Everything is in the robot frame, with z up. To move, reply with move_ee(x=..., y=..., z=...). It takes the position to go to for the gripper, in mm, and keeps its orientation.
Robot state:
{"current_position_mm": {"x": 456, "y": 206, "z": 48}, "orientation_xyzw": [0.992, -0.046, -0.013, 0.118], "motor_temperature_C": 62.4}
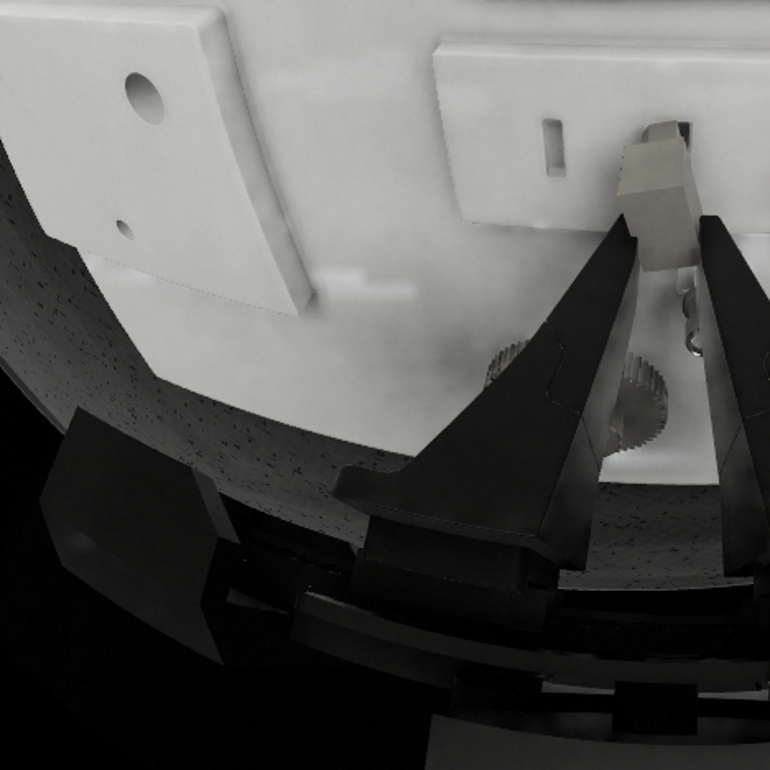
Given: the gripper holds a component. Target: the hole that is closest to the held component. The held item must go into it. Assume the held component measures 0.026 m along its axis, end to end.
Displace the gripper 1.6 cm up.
move_ee(x=456, y=206, z=64)
